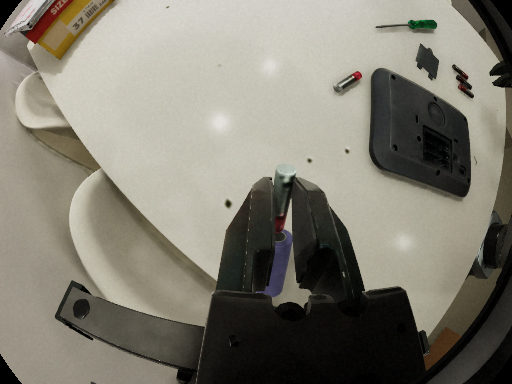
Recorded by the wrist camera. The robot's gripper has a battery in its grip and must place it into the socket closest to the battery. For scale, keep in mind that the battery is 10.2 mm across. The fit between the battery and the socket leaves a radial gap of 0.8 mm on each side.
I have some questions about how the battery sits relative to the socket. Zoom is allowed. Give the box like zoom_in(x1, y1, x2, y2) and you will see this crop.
zoom_in(240, 160, 350, 270)
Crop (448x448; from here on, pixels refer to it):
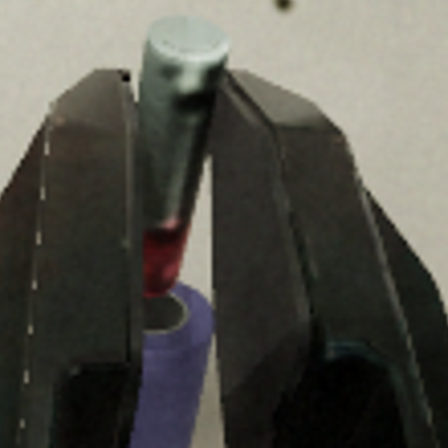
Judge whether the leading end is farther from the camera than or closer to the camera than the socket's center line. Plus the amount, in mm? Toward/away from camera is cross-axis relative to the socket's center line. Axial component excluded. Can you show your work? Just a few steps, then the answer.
Leading end at (144, 278), socket at (146, 309)
Gap along the axis ≈ 5.6 mm
Pushed straight in, it lands at (140, 309)
Its miss has a component of 0.5 px closer to the camera
Scale that way ≈ 3.55 px/mm
Offset = 0.5 / 3.55 = 0.1 mm
Answer: 0.1 mm closer
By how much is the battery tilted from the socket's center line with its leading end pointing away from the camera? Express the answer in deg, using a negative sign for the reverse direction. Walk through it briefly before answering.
If it were straight, the battery would be seen about 58° from end-on
It's seen about 41° from end-on
Its rear end leans 58 - 41 = 17° closer to the camera, so its leading end points farther from the camera
Answer: +17
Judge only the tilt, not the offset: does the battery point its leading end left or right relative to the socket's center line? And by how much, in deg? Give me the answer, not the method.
2 deg left
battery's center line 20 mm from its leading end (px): (162, 183)
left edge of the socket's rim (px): (108, 304)
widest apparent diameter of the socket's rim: 76 px
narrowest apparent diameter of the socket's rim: 42 px
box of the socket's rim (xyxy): [108, 288, 184, 331]
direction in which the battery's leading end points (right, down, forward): [-0.06, 0.77, 0.64]
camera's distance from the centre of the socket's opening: 13.3 cm
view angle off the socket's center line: 56 deg
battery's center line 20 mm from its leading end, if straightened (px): (159, 159)
